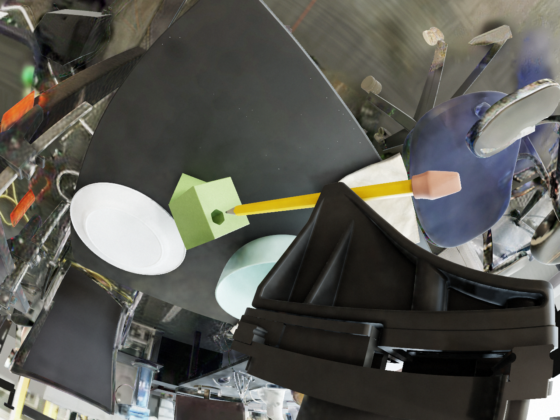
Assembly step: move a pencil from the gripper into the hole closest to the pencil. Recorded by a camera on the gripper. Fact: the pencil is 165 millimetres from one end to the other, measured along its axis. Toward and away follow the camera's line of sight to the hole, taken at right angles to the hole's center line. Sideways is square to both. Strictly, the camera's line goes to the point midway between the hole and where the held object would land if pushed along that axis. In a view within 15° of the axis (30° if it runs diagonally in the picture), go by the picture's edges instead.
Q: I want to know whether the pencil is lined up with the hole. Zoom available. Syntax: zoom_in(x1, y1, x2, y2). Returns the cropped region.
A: zoom_in(170, 160, 270, 260)
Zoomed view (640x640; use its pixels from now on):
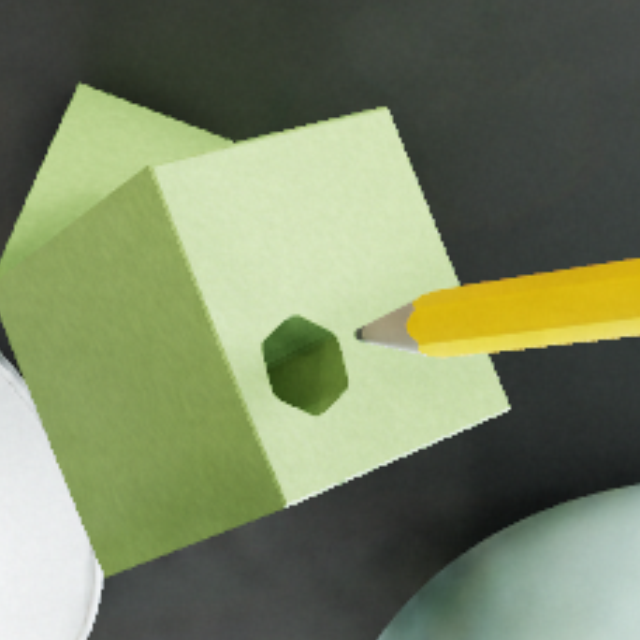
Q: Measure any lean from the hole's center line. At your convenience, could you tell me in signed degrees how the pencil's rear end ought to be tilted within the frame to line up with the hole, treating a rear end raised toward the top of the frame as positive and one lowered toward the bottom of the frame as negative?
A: +11°
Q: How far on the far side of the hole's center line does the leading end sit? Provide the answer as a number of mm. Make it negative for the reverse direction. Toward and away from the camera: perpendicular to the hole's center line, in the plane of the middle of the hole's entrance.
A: -1.7
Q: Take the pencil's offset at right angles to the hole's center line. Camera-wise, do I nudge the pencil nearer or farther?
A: farther
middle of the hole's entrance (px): [305, 365]
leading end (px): [358, 335]
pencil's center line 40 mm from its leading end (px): [587, 303]
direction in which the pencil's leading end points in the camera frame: [-0.75, 0.09, 0.65]
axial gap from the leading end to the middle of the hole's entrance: 14.6 mm
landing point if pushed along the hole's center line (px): [294, 366]
